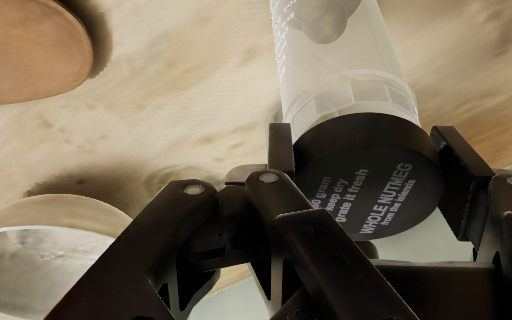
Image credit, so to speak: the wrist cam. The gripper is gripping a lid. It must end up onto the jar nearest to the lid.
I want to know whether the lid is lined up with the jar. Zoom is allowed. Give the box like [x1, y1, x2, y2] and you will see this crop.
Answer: [232, 0, 512, 280]
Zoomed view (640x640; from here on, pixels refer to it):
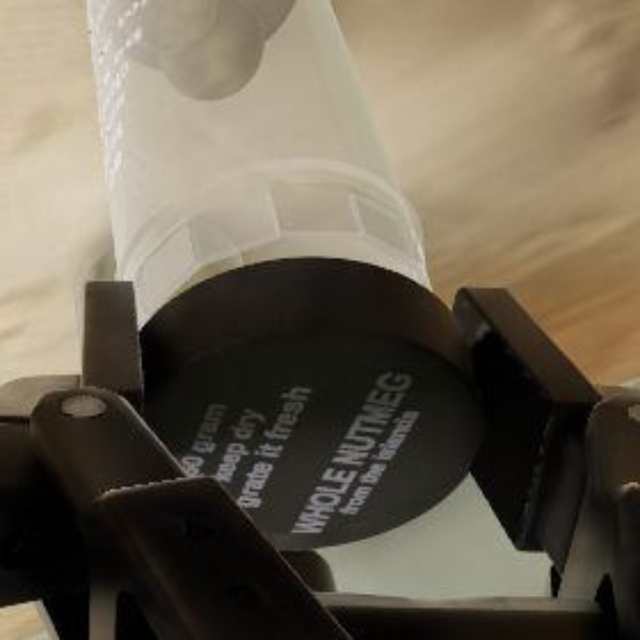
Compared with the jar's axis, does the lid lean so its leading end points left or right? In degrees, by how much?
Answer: Right, 6 degrees
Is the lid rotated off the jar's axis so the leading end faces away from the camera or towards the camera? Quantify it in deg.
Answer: Away, 4 degrees
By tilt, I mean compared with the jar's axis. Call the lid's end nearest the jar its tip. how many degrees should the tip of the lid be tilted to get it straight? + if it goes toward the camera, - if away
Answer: +4°
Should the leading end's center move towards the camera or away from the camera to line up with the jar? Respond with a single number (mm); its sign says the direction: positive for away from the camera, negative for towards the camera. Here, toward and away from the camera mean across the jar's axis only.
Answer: -6.2
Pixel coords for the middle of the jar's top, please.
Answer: x=282, y=341
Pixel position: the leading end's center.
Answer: x=291, y=382
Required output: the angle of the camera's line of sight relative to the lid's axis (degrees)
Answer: 49 degrees
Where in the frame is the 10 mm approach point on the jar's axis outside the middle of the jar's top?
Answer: x=297, y=395
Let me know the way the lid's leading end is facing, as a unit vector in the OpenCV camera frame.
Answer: [0.04, -0.74, 0.67]
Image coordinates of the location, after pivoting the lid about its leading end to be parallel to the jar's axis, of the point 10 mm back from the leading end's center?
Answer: x=305, y=436
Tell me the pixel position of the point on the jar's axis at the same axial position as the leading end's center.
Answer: x=287, y=356
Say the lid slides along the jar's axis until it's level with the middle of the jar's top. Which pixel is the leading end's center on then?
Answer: x=286, y=367
